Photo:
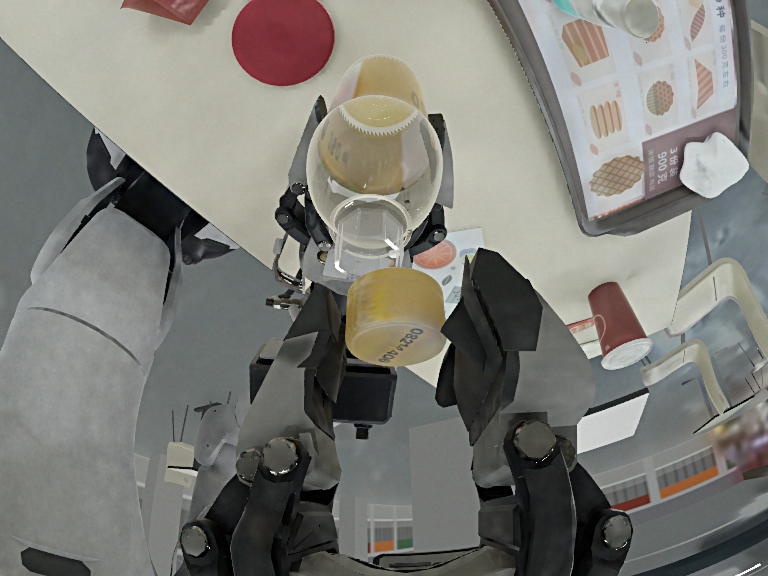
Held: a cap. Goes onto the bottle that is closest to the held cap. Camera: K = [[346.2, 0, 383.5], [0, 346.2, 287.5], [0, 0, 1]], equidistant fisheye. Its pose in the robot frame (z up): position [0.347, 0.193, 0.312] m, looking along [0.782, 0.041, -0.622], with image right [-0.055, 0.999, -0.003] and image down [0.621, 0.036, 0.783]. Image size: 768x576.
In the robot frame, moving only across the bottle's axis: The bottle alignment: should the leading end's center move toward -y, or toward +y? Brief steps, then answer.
Move to the right ≈ -8.6 mm, along [-0.04, 1.00, 0.00]
Move away from the viewer ≈ -1.1 mm, along [1.00, 0.04, 0.00]
y: -8.6 × 1.0 + -1.1 × 0.04 = -8.6 mm
=> -y
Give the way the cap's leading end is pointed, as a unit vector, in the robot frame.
[-0.02, 0.00, -1.00]
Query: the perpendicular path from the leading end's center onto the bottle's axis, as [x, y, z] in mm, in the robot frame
[-0.7, -8.6, 0.0]
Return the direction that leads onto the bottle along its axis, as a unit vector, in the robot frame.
[0.00, 0.00, -1.00]
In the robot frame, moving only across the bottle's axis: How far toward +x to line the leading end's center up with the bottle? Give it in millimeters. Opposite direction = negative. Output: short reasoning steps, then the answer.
Move to the right ≈ -8.6 mm, along [-0.04, 1.00, 0.00]
Move away from the viewer ≈ -1.1 mm, along [1.00, 0.04, 0.00]
x: -8.6 × -0.04 + -1.1 × 1.0 = -0.8 mm
=> -0.8
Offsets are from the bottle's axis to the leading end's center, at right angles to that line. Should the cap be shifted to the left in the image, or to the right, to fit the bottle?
It should be shifted to the left.
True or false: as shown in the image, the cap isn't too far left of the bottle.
True
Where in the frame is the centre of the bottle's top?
[368, 261]
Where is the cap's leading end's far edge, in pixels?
[393, 322]
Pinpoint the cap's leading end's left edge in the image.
[347, 296]
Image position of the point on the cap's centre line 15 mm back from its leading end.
[396, 340]
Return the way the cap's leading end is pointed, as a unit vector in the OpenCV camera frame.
[0.00, -0.79, 0.61]
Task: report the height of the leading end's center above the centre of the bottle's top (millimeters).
14.0 mm
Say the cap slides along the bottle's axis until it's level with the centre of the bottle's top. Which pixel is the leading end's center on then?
[394, 263]
